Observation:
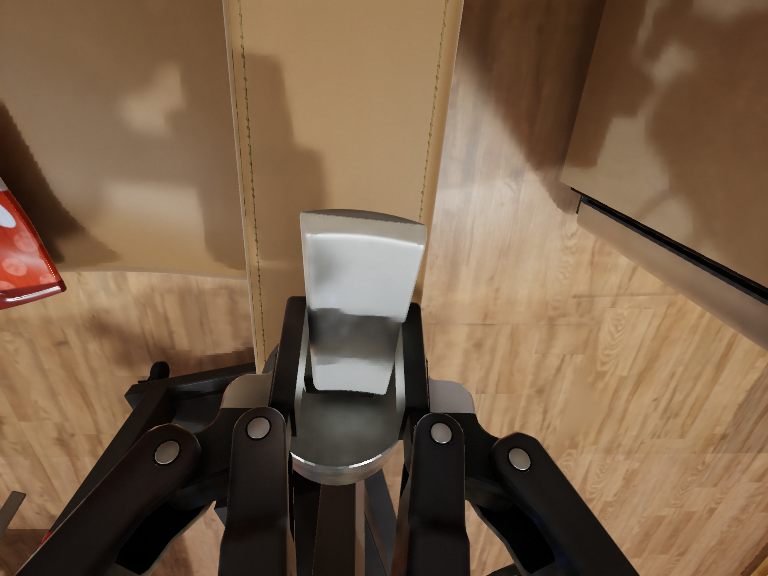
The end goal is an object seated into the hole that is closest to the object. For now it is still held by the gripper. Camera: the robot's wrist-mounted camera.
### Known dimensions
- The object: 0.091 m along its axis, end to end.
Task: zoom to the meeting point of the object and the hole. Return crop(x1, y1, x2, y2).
crop(240, 180, 510, 450)
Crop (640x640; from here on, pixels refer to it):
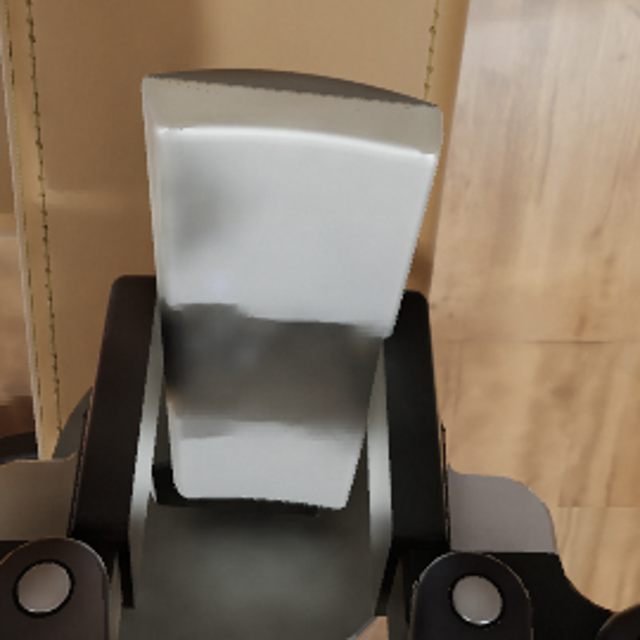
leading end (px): (261, 483)
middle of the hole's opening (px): (238, 480)
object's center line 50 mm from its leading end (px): (276, 325)
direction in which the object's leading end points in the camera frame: [-0.10, 0.62, 0.78]
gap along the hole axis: 9.1 mm
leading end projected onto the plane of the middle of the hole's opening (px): (260, 501)
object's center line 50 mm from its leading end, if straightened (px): (272, 347)

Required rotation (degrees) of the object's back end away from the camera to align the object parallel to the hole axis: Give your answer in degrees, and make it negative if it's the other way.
-4

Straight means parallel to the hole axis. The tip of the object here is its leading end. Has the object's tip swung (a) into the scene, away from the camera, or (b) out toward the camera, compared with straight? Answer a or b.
b

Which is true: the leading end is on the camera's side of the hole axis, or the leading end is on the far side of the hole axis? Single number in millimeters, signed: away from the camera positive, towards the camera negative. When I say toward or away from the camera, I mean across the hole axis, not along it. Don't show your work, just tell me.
-3.9

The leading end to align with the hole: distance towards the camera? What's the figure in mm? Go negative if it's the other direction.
-3.9

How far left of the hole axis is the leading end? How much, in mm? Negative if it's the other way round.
-4.3

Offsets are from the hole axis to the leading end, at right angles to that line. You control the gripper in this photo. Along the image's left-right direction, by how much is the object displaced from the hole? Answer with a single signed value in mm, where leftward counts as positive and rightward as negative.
-4.3 mm

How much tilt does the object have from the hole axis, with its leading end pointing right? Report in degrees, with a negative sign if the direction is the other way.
0
